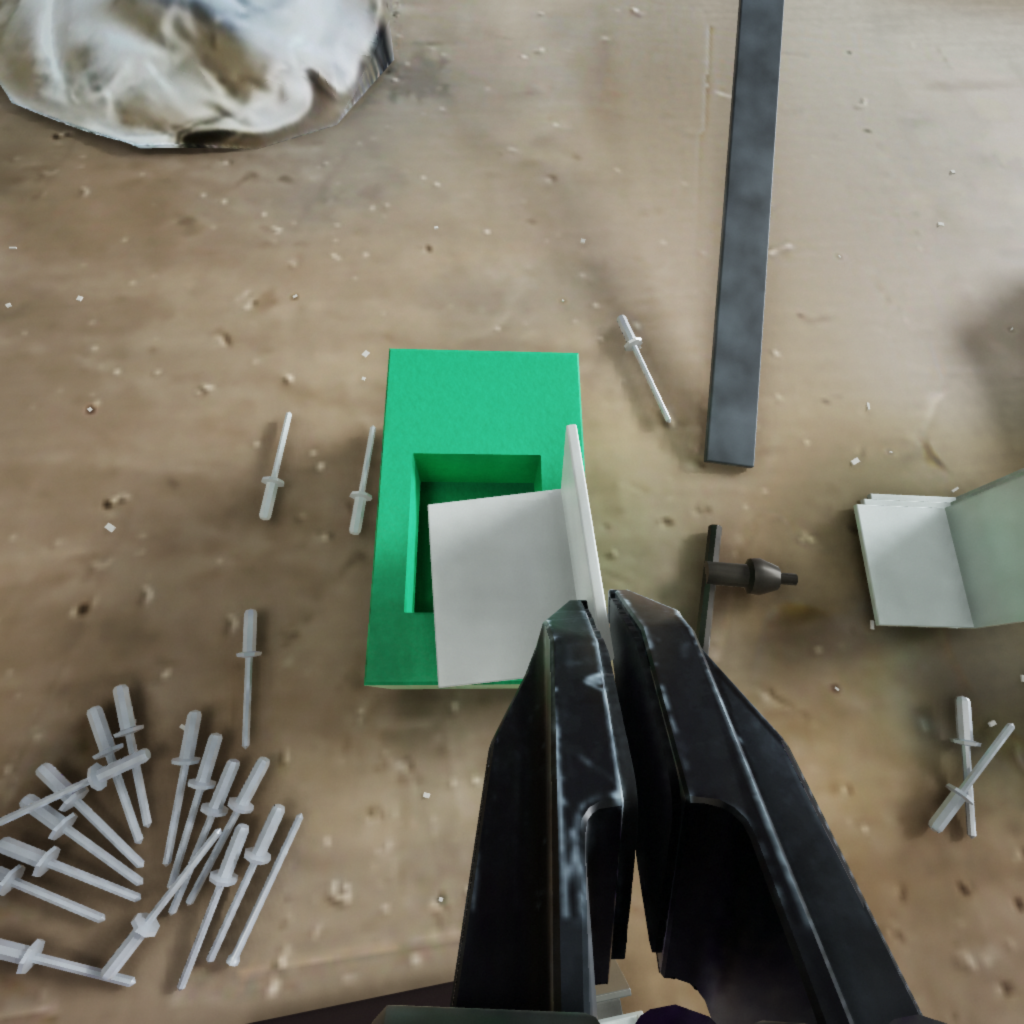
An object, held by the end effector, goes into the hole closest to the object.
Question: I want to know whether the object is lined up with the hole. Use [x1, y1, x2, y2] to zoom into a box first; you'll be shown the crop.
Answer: [180, 370, 700, 890]
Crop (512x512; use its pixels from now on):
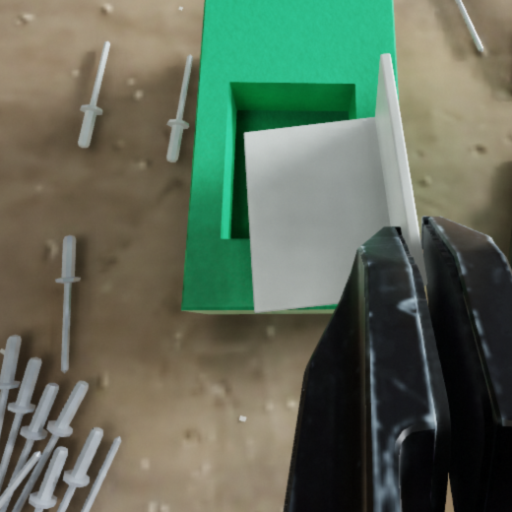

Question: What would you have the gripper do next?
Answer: Tilt the object's rear end 6.0° right, pivoting on its bottom. Roll it 5.6° clockwise, as seen from its rear end. Shift the object 8 mm left and 17 mm up in the image. Then push it straight in.

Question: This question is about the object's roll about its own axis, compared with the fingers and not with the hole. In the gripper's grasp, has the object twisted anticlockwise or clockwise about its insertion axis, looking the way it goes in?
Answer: Anticlockwise

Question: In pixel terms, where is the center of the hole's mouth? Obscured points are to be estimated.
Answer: (291, 157)

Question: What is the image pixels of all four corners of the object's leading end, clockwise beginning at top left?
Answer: (244, 134), (382, 118), (409, 295), (255, 313)

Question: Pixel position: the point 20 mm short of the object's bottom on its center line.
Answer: (316, 190)

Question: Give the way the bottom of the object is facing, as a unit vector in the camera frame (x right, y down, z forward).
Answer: [0.05, 0.32, 0.94]

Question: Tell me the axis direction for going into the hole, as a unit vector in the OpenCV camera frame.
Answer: [-0.05, 0.33, 0.94]

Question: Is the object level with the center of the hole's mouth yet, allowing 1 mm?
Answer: no

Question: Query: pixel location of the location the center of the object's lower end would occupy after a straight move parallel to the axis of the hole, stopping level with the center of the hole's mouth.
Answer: (320, 220)

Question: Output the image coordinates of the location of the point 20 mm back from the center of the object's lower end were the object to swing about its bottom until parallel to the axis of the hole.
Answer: (326, 190)

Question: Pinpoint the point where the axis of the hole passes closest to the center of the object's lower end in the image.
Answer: (291, 142)
